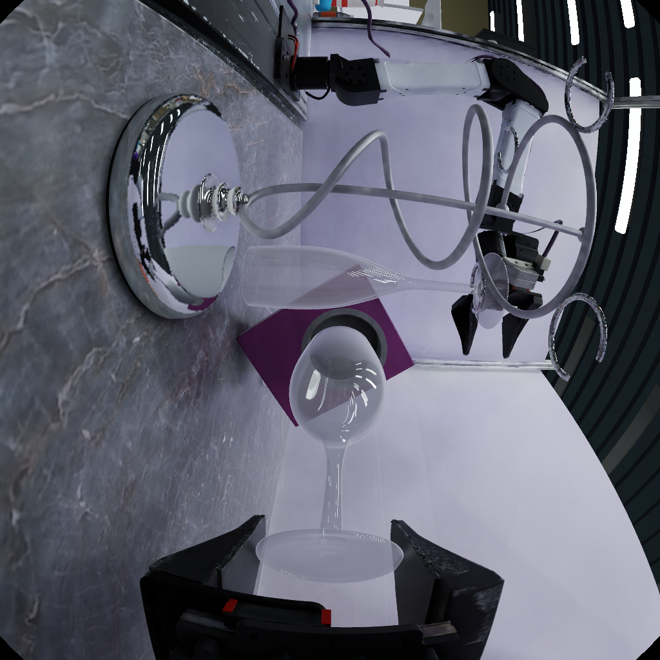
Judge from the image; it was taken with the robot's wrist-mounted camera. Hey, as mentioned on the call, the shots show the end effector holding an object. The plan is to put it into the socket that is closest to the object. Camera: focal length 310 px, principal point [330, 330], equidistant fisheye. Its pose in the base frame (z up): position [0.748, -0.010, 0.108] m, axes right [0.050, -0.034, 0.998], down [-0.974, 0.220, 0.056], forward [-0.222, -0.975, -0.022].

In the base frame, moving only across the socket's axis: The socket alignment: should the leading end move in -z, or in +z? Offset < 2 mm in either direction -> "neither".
+z

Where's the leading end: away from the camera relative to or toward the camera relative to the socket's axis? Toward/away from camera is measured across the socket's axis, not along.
Toward

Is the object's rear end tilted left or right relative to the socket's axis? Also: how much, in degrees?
1.1 degrees left

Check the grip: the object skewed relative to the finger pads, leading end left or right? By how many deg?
1.0 degrees right

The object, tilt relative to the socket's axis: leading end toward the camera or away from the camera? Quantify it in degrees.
14.0 degrees toward

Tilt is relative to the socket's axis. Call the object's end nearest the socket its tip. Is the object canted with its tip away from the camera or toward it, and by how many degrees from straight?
Tip toward the camera, 14.0°

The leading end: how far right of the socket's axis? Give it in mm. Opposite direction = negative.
-5

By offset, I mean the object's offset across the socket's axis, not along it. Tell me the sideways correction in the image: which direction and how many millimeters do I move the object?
Right, 5 mm

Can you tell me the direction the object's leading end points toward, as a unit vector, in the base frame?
[0.24, -0.97, 0.00]

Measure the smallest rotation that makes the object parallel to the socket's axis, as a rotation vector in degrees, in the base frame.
[0, 0, -14]

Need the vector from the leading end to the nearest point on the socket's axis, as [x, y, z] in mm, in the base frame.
[-3.7, 0.0, 4.8]

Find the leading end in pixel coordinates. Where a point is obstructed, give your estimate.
[339, 354]

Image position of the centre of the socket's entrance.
[344, 350]

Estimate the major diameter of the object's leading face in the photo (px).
65

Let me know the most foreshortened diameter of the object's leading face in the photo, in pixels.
55

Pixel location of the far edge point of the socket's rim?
[344, 385]

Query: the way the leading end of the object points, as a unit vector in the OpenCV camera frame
[0.05, -0.45, 0.89]

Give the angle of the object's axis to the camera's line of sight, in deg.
31.3

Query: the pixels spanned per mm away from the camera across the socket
0.9

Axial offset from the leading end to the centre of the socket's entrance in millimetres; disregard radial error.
Can't tell exactly at this size: roughly 5 to 38 mm. A closer look would settle it.

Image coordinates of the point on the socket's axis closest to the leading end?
[344, 358]

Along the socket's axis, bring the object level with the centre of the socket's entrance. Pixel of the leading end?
[339, 347]
